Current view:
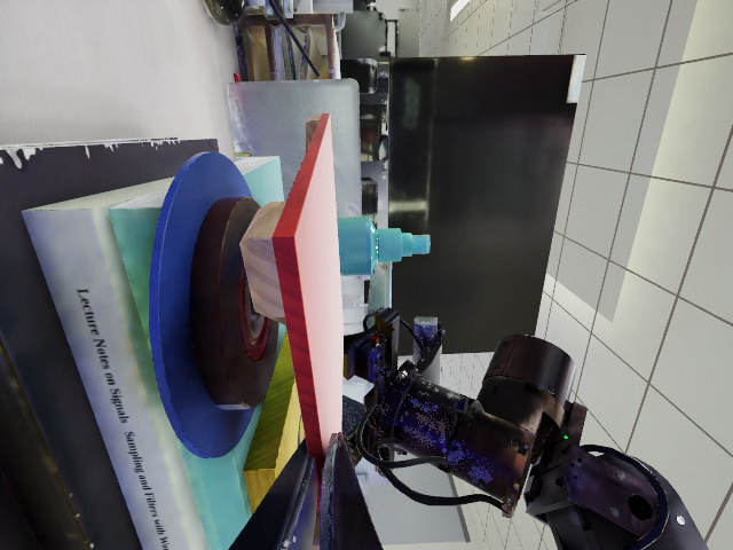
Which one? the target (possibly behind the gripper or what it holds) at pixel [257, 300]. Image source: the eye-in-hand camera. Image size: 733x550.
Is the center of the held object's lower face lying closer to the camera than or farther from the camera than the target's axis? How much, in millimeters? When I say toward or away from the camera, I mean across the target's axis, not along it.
19.6 mm closer
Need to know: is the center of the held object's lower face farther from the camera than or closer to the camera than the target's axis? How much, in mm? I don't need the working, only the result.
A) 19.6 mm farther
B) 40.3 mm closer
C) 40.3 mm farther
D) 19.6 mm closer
D
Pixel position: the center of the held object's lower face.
(309, 310)
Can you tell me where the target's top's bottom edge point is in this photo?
(258, 405)
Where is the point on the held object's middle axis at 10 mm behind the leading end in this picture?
(333, 309)
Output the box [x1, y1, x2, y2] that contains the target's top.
[219, 198, 279, 408]
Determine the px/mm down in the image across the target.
2.2
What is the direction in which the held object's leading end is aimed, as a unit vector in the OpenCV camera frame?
[-1.00, 0.03, -0.02]
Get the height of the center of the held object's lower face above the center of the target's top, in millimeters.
26.4
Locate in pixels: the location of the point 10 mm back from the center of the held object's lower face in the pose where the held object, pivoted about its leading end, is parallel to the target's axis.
(333, 309)
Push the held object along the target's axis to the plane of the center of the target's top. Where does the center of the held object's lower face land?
(244, 312)
